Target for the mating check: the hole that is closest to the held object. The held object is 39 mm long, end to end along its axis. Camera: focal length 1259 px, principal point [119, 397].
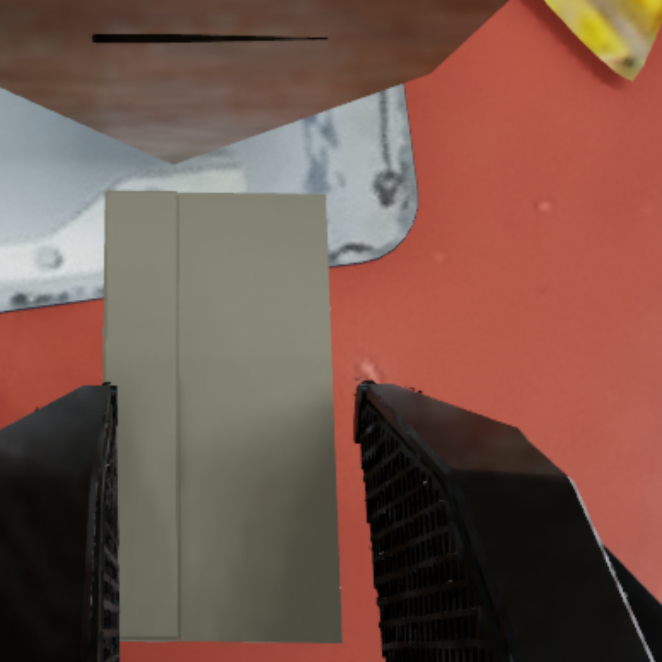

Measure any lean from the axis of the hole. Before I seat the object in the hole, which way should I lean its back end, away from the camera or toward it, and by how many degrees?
Away from the camera, by 16.3 degrees.
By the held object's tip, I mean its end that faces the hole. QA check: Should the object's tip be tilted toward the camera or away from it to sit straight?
The tip should be tilted 16.3° toward the camera.
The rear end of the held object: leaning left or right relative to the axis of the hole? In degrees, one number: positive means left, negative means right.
-0.6
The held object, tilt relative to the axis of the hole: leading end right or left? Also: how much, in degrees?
left, 0.6°
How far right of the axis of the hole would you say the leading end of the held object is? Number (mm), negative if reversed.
0
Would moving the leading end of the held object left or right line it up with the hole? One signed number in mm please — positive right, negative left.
0
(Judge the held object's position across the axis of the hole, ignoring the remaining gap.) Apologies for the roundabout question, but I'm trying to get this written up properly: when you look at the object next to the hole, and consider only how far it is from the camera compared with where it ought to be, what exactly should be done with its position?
Move it farther from the camera
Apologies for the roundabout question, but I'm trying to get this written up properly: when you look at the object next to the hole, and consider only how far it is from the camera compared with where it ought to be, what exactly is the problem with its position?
It's too close to the camera
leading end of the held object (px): [215, 193]
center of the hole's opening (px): [210, 38]
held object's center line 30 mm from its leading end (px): [219, 530]
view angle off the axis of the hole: 75.4°
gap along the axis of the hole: 14 mm
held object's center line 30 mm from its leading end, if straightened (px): [215, 532]
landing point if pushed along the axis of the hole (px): [215, 33]
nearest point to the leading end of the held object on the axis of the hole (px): [210, 195]
